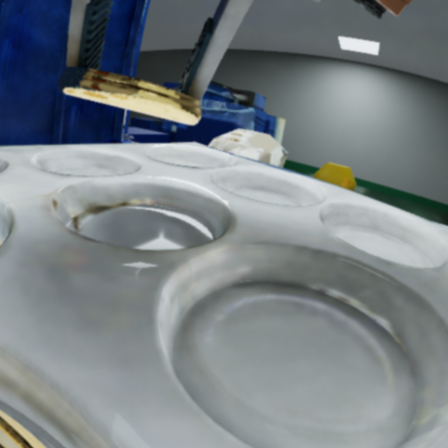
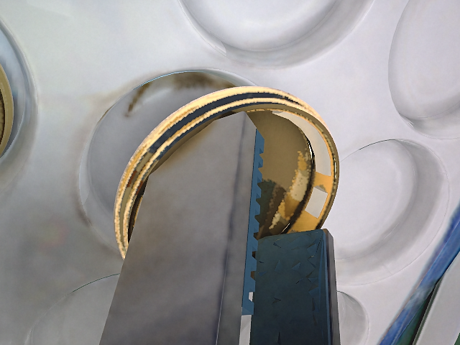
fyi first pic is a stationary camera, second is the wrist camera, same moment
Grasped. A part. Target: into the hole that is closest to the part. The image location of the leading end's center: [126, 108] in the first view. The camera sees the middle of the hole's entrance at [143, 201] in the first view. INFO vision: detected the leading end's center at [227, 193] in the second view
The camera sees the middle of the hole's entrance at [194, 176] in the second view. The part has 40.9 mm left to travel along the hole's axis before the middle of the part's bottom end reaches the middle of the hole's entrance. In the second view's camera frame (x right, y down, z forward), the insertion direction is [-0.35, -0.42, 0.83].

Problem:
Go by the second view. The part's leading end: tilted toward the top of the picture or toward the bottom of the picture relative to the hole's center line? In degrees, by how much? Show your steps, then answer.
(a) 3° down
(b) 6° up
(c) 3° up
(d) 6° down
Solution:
Leading end at [227, 193]
10 mm back along its center line: [243, 212]
If it were straight, that would be at [240, 210]
The difference has a component of 3.1 px toward the bottom of the picture
At about 3.12 px/mm, that's 3.1 / 3.12 = 1.0 mm
Its back end leans asin(1.0 / 10) = 6° that way, so its leading end points toward the top of the picture
Answer: b
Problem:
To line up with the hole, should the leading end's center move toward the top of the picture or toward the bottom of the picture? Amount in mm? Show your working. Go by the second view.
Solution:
Leading end at [227, 193], hole at [194, 176]
Gap along the axis ≈ 40.9 mm
Pushed straight in, it lands at [189, 142]
Its miss has a component of 34.3 px toward the top of the picture
Scale that way ≈ 2.37 px/mm
Offset = 34.3 / 2.37 = 14.5 mm
Answer: Down, 14.5 mm
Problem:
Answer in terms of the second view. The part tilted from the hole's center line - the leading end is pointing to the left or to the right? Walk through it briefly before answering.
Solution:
Leading end at [227, 193]
10 mm back along its center line: [243, 212]
If it were straight, that would be at [240, 210]
The difference has a component of 3.3 px to the right
At about 3.47 px/mm, that's 3.3 / 3.47 = 1.0 mm
Its back end leans asin(1.0 / 10) = 6° that way, so its leading end points to the left
Answer: Left
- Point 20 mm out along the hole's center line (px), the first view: [148, 159]
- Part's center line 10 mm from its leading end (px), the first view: [132, 86]
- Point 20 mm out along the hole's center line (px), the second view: [210, 200]
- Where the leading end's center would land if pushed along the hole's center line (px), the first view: [118, 194]
